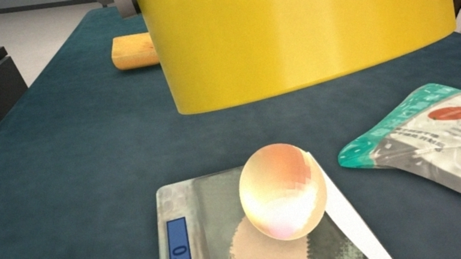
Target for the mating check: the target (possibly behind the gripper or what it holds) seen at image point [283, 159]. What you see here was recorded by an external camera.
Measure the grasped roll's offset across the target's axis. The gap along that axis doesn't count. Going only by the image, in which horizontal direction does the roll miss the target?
Rightward
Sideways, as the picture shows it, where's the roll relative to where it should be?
Too far right
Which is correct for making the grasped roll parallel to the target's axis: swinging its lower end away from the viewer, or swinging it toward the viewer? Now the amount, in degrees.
19.9 deg away
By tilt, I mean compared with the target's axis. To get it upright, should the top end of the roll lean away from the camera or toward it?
toward
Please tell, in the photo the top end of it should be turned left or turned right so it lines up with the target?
right
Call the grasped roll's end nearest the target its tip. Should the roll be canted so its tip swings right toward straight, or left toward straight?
Left
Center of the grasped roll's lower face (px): (296, 72)
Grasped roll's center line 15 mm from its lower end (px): (287, 36)
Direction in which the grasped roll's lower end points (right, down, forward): [0.31, 0.93, 0.20]
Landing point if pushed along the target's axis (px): (289, 162)
